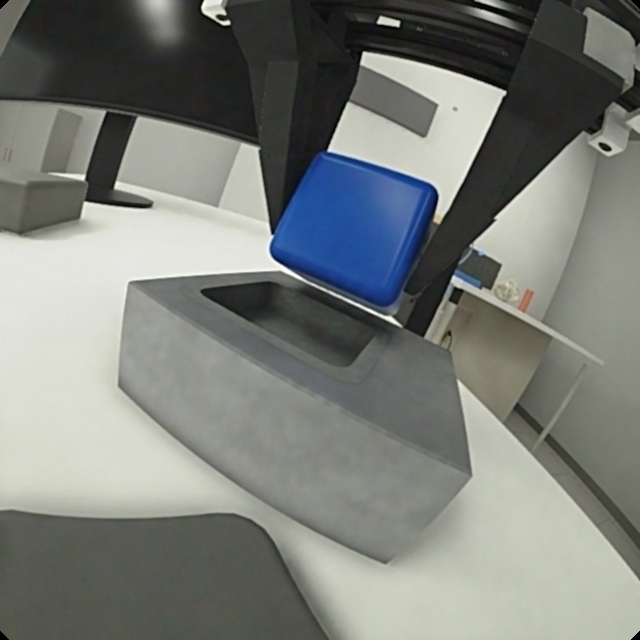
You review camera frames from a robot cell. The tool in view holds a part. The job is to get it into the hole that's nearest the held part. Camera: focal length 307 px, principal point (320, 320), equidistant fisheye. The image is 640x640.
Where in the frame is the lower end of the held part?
(335, 291)
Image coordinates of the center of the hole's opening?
(298, 313)
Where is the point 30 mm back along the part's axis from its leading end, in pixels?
(372, 212)
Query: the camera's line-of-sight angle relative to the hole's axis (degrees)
72.8°
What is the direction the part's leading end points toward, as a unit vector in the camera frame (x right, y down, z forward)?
[-0.42, 0.91, 0.05]
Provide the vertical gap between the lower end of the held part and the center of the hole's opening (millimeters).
5.9 mm
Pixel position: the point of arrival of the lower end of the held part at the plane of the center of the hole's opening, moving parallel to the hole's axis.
(329, 307)
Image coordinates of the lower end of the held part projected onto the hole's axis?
(305, 293)
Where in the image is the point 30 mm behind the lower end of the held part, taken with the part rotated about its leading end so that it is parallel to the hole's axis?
(370, 206)
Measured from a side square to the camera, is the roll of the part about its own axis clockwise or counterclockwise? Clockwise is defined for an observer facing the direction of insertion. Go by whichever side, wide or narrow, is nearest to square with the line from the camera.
clockwise
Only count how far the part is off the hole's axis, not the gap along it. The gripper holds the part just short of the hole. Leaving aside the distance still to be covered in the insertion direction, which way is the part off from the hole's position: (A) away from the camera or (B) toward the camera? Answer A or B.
A
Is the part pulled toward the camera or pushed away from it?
pushed
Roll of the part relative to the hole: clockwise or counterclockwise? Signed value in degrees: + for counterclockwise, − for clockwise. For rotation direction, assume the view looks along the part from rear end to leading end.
-0.3
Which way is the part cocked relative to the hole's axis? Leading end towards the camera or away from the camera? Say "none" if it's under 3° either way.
towards
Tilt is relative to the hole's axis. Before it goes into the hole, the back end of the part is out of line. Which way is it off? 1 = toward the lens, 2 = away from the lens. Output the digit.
2
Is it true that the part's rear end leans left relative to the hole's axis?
no
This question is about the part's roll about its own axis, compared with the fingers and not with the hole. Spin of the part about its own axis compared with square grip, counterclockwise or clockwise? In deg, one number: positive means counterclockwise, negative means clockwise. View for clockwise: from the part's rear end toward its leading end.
-0.7
